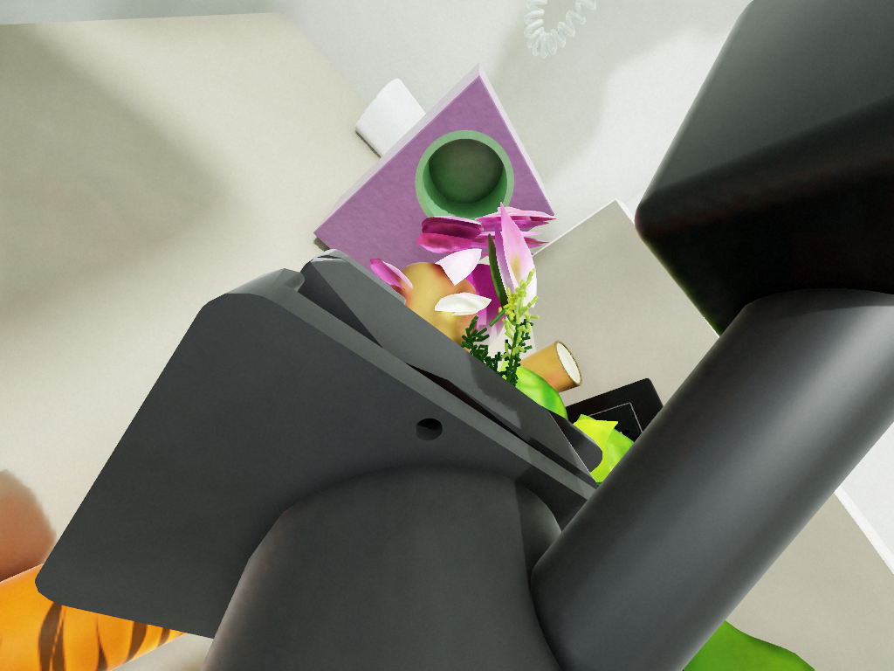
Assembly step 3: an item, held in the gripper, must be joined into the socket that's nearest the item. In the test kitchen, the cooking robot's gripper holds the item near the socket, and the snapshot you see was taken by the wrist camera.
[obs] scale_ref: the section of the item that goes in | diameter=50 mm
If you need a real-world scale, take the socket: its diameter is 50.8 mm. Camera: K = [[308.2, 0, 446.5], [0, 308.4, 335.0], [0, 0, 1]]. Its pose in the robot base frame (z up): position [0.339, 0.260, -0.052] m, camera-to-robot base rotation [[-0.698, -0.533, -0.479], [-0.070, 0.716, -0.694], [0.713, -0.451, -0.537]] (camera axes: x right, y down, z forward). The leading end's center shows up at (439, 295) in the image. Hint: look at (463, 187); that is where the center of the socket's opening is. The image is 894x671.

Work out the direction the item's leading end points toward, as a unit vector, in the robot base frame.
[-0.06, -0.95, 0.30]

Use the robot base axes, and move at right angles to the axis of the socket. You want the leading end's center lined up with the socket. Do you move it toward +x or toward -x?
+x

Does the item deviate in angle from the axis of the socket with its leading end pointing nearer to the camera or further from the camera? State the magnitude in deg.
11° nearer

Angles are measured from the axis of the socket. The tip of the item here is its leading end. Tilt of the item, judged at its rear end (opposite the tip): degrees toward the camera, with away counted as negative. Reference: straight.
-11°

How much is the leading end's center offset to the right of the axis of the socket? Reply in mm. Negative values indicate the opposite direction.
-7

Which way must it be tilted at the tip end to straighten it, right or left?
left

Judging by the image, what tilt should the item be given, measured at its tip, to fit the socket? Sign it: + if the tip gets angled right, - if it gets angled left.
-14°

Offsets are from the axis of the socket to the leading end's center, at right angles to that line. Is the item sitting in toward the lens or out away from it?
out

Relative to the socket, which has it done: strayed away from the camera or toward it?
away

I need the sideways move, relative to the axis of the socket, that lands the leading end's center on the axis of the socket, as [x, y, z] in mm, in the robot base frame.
[14.3, 0.0, 27.4]
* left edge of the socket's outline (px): (421, 182)
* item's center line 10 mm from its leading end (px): (432, 310)
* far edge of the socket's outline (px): (458, 227)
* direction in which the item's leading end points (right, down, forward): [0.32, -0.78, 0.53]
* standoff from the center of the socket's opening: 66 mm
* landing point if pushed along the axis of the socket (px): (447, 233)
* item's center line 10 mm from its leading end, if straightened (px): (437, 308)
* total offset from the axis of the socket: 31 mm
